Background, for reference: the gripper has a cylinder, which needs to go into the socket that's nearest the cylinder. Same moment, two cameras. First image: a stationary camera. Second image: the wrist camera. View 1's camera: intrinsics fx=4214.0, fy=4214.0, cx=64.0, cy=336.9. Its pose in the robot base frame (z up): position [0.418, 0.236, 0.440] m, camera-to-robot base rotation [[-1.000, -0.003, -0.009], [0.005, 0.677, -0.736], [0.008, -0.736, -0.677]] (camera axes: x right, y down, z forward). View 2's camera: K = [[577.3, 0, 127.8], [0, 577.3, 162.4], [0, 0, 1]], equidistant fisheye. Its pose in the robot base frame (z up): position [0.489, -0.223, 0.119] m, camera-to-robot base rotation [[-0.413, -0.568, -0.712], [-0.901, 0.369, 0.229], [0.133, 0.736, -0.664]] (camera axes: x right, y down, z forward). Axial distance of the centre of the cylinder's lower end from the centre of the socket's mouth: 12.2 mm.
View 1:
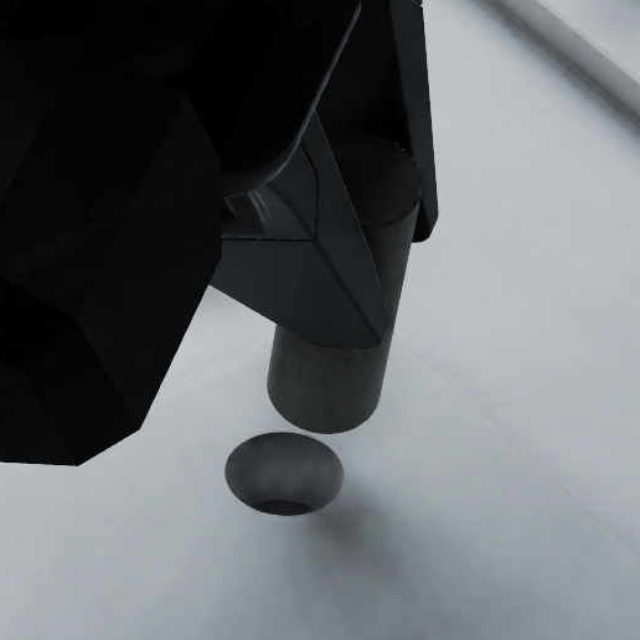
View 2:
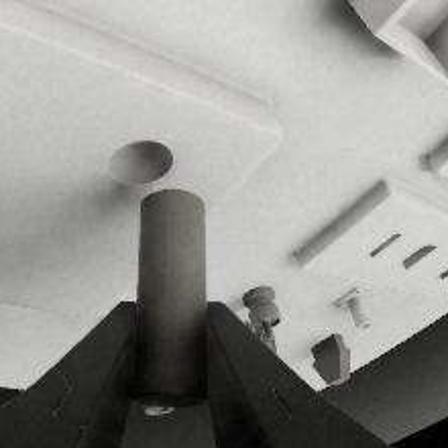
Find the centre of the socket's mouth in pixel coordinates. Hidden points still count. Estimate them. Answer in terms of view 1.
(284, 473)
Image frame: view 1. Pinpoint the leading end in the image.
(323, 388)
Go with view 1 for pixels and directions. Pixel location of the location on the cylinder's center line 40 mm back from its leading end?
(354, 219)
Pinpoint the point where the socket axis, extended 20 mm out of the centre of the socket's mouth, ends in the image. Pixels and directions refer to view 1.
(290, 370)
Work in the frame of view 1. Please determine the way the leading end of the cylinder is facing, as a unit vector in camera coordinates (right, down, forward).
[-0.05, 0.57, 0.82]
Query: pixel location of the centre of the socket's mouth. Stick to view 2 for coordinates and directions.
(140, 164)
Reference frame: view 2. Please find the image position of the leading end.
(172, 205)
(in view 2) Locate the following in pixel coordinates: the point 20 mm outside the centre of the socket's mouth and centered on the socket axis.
(153, 226)
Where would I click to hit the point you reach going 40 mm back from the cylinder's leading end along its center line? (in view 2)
(170, 361)
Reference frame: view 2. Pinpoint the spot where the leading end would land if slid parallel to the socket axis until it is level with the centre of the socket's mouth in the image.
(164, 168)
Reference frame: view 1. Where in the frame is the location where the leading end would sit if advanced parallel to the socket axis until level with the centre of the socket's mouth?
(319, 450)
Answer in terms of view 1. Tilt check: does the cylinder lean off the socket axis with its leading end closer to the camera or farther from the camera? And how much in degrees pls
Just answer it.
farther, 12.1°
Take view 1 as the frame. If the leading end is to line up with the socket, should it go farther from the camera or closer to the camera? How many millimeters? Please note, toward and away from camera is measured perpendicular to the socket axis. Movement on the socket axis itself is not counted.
closer, 5.0 mm
